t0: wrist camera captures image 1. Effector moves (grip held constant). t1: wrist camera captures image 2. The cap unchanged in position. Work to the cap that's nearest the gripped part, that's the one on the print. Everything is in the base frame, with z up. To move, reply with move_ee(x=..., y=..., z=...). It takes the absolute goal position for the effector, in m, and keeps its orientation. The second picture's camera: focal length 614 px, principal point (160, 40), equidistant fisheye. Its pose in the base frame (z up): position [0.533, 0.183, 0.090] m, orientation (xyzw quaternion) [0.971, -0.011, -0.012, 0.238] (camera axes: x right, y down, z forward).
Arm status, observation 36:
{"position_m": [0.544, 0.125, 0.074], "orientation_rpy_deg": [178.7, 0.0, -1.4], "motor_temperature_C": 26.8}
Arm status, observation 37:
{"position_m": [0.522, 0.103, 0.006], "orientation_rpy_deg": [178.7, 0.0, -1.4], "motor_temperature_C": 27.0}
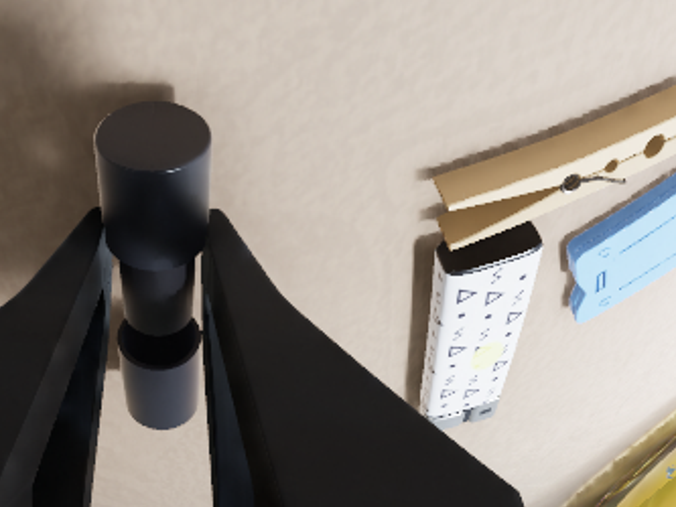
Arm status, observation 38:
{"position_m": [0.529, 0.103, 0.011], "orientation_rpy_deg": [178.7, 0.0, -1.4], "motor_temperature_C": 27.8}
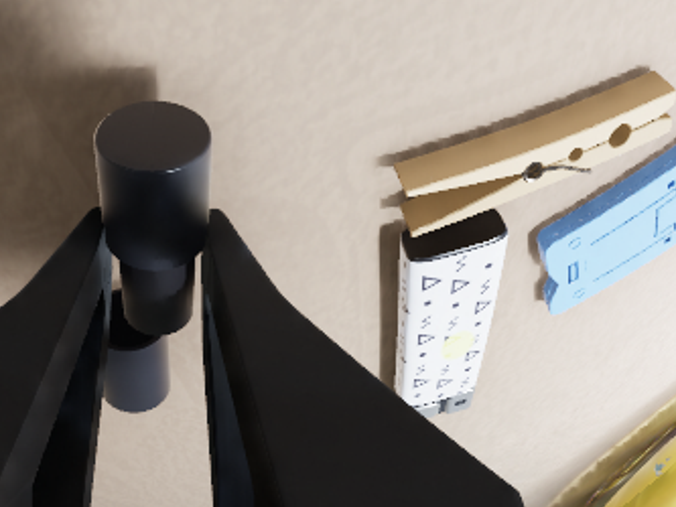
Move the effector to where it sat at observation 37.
move_ee(x=0.522, y=0.103, z=0.006)
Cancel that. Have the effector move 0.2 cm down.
move_ee(x=0.529, y=0.103, z=0.009)
